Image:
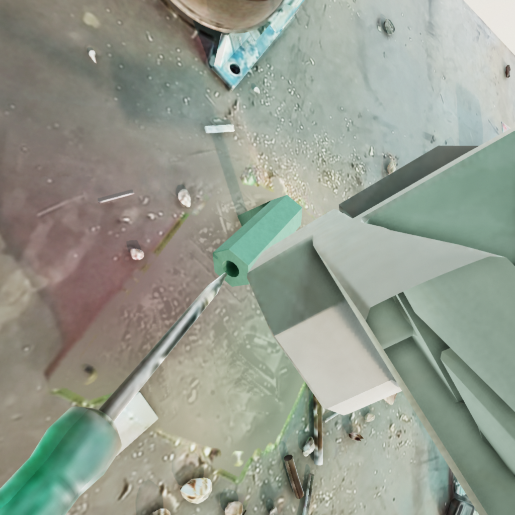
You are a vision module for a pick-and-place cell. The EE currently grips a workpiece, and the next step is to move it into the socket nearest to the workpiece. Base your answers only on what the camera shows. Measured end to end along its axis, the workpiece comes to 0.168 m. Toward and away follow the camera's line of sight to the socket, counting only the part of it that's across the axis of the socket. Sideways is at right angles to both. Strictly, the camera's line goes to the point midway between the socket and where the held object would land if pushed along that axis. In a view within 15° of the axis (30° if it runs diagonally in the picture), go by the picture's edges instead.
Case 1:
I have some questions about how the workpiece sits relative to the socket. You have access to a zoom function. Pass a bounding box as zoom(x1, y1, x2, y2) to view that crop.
zoom(170, 220, 270, 320)
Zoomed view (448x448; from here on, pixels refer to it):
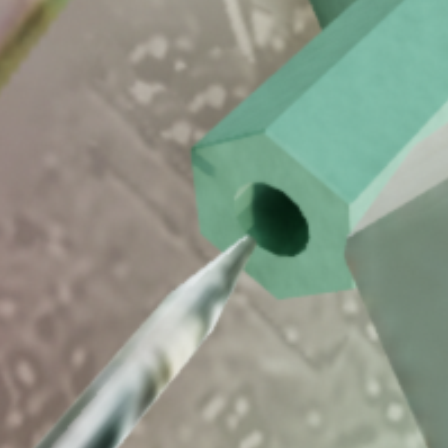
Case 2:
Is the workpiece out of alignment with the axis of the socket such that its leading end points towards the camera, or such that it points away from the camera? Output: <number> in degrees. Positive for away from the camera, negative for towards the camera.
13
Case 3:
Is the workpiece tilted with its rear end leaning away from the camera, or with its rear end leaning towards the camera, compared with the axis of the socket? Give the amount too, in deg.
13° towards
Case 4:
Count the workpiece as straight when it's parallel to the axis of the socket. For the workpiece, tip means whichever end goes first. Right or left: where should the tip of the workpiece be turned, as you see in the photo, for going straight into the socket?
right
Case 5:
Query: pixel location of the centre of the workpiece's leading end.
(249, 242)
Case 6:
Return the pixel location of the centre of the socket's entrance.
(271, 220)
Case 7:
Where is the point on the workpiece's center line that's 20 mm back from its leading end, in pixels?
(161, 346)
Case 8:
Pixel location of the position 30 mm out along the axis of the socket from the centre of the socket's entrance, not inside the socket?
(93, 400)
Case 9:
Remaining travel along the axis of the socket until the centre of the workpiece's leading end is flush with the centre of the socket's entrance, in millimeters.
4.0 mm
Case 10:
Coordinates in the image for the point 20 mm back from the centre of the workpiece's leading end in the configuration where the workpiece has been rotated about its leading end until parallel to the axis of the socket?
(132, 360)
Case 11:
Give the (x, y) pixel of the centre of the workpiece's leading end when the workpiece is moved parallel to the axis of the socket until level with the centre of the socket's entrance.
(270, 221)
